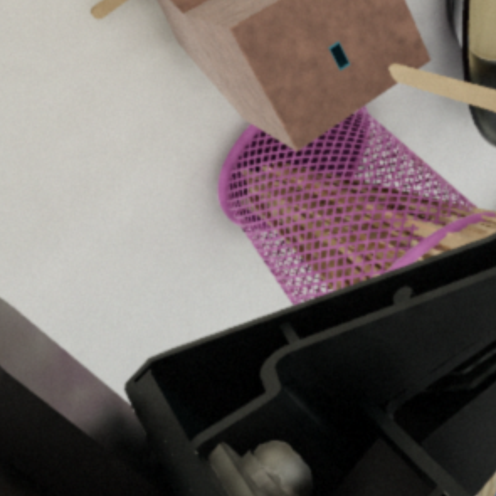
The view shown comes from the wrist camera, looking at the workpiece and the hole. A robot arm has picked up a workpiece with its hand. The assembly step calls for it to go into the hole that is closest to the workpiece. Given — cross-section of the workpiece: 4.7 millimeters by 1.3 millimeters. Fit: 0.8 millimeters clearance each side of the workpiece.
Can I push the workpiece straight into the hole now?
Yes. It's lined up and straight, so push it straight in.

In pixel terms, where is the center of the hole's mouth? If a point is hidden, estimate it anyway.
(339, 56)

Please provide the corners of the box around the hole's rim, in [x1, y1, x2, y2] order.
[330, 43, 348, 68]

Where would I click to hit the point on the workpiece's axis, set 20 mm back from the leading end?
(439, 84)

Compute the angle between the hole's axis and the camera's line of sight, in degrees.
27°

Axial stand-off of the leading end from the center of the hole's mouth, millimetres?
30 mm

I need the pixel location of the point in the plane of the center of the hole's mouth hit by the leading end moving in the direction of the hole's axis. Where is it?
(338, 55)

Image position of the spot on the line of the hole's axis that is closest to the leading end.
(393, 72)

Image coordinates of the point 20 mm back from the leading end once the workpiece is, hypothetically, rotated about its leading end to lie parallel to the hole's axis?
(438, 85)
